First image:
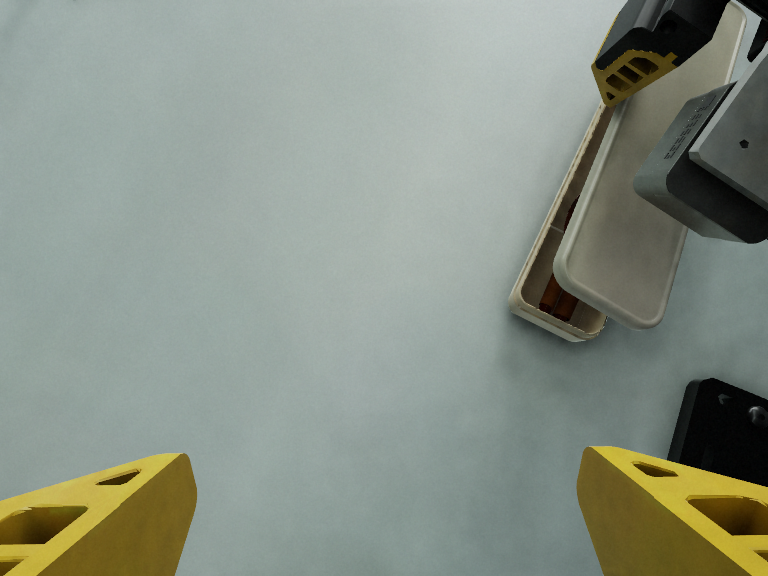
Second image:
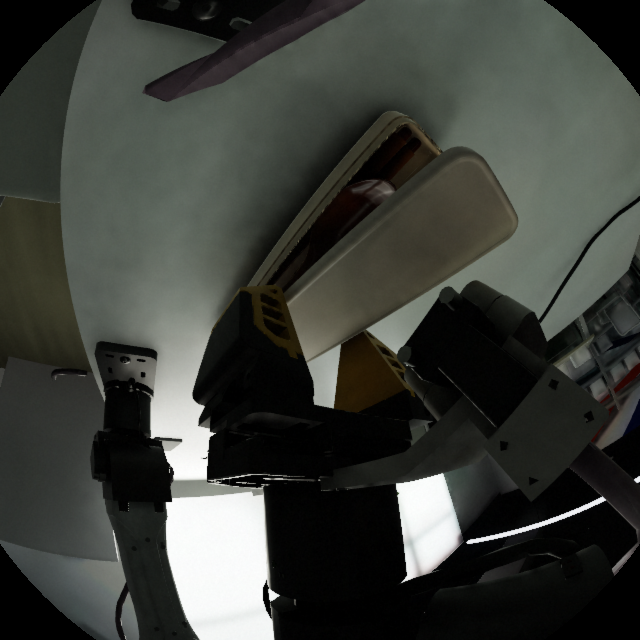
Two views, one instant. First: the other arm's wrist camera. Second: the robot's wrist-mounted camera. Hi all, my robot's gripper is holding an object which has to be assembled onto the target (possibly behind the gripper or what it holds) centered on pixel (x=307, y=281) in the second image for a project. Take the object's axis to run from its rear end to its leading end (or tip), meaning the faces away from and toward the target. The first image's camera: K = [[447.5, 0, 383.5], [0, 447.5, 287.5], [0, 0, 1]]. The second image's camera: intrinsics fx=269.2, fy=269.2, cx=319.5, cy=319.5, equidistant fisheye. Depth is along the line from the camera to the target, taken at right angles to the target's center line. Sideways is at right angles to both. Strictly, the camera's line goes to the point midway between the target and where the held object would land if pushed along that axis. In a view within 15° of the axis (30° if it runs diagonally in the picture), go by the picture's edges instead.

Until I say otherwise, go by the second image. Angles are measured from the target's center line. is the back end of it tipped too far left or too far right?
left
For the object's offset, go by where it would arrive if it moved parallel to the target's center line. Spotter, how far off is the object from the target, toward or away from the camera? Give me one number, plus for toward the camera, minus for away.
+2.1 mm
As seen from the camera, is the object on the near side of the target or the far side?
near
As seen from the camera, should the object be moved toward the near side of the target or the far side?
far
